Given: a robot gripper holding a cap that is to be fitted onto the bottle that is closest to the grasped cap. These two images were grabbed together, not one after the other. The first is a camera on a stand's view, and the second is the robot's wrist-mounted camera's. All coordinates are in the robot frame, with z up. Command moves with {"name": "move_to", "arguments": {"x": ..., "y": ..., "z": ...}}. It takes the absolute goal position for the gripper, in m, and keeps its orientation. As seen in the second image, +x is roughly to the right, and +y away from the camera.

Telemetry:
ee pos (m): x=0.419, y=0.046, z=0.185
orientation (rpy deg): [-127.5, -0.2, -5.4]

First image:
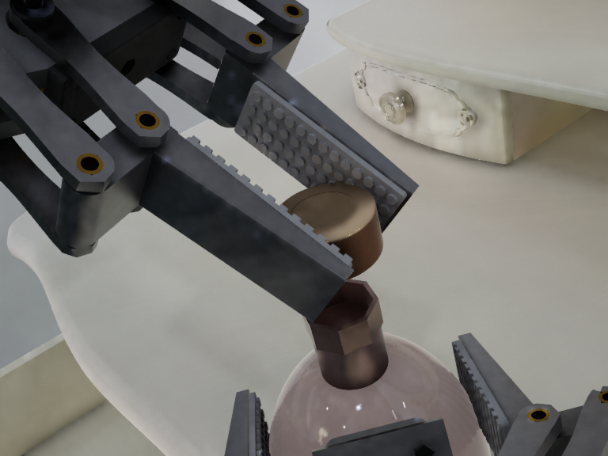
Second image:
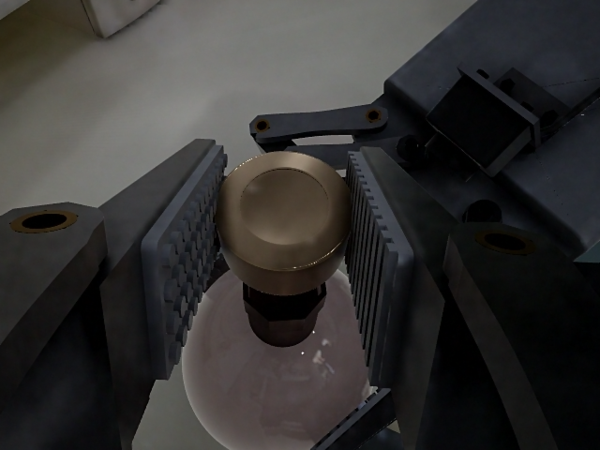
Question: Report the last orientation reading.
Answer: [-127.5, -0.2, -5.4]
